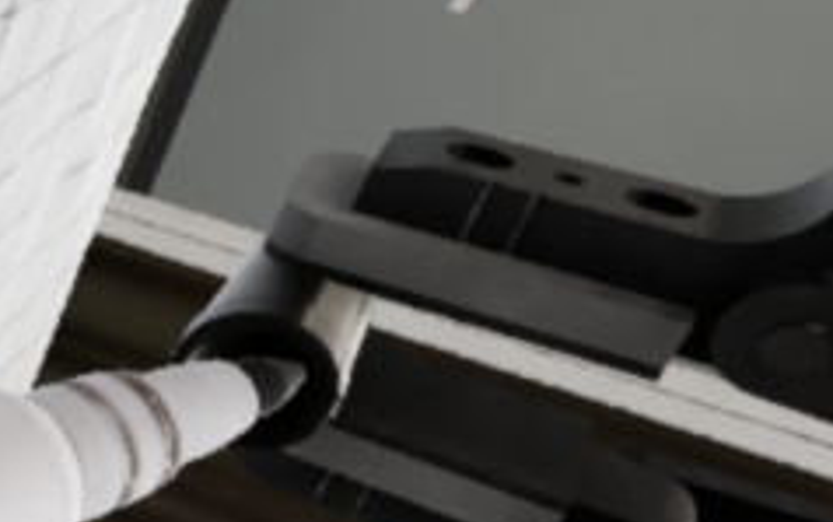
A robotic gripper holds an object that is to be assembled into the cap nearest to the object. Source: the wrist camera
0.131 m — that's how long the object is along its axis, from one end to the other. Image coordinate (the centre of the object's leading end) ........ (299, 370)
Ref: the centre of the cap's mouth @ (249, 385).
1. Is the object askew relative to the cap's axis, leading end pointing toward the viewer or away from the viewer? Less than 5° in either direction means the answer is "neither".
Toward

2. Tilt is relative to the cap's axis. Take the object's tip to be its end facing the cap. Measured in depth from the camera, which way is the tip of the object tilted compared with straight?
Toward the camera
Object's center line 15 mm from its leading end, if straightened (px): (261, 441)
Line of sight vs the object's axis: 47°

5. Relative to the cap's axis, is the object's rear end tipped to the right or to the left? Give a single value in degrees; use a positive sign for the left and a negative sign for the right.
30

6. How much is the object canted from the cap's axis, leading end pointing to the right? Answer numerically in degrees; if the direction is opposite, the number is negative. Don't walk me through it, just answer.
30
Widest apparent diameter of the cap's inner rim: 139 px
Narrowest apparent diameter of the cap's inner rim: 110 px
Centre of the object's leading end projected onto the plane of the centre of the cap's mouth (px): (352, 273)
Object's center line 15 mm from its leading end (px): (161, 419)

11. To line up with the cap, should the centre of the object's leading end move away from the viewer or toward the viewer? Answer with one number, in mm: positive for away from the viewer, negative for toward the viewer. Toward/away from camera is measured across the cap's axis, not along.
15.2
